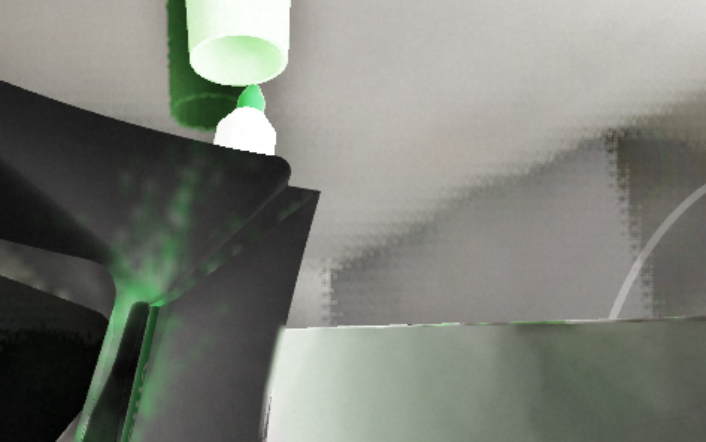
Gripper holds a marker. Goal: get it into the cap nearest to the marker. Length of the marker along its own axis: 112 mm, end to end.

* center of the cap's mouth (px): (239, 61)
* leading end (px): (254, 86)
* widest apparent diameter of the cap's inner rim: 89 px
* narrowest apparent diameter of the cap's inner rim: 48 px
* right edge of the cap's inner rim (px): (283, 60)
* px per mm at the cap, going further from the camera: 3.4
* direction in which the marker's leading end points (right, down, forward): [0.13, -0.87, 0.47]
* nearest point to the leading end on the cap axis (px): (239, 75)
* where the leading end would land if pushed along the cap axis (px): (253, 71)
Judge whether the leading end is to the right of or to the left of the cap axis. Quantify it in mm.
right, 2.4 mm
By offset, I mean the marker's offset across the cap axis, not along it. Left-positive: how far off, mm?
-2.4 mm
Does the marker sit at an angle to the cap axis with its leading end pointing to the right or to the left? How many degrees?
right, 9 deg
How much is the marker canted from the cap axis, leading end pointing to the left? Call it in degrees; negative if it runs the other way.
-9
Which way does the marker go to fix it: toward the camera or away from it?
Toward the camera, 3.3 mm.
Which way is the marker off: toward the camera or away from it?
Away from the camera, 3.3 mm.
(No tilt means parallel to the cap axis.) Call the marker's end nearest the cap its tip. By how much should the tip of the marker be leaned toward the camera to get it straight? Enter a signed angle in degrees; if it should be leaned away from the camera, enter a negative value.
7°
